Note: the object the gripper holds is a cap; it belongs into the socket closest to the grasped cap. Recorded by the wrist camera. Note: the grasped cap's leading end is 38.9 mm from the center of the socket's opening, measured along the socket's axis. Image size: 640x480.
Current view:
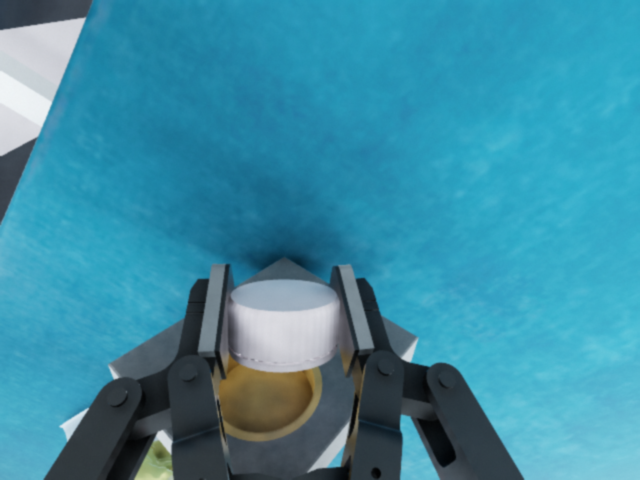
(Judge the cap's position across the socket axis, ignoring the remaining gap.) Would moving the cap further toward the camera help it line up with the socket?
No
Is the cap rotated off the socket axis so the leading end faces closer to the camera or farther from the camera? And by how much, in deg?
closer, 26°
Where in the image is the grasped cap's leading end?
[283, 346]
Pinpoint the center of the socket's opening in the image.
[263, 382]
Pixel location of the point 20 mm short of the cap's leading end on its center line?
[284, 295]
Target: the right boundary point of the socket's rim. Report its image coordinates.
[314, 379]
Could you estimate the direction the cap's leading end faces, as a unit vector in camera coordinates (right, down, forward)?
[-0.03, 0.99, 0.16]
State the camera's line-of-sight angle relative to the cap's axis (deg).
65°
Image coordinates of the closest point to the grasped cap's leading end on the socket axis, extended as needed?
[261, 324]
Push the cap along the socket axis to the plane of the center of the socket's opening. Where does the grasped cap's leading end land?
[282, 404]
